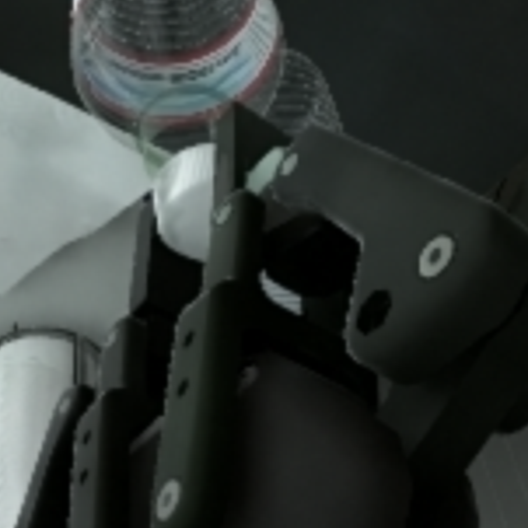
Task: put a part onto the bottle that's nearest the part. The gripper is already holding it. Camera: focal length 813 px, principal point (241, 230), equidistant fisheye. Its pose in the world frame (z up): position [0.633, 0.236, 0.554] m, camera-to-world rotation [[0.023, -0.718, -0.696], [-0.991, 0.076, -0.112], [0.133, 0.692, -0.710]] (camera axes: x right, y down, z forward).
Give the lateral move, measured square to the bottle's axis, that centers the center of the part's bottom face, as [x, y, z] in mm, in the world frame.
[-2.2, 3.3, 0.0]
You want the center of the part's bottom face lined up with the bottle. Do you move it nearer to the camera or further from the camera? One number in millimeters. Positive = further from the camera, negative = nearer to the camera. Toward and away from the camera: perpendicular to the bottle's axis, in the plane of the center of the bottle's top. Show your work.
Leading end at (211, 188), bottle at (188, 131)
Gap along the axis ≈ 25.2 mm
Pushed straight on, it lands at (201, 124)
Its miss has a component of 5.8 px nearer to the camera
Scale that way ≈ 3.12 px/mm
Offset = 5.8 / 3.12 = 1.9 mm
Answer: 1.9
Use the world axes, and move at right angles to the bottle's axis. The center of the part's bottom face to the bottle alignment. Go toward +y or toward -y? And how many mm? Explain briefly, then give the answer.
Move to the right ≈ -3.5 mm, along [0.11, -0.99, 0.00]
Move further from the camera ≈ 1.9 mm, along [-0.99, -0.11, 0.00]
y: -3.5 × -0.99 + 1.9 × -0.11 = 3.3 mm
Answer: 3.3 mm +y
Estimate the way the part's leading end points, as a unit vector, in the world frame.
[0.02, 0.02, -1.00]
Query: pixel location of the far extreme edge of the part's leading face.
(217, 229)
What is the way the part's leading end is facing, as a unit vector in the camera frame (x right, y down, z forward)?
[-0.16, -0.70, 0.69]
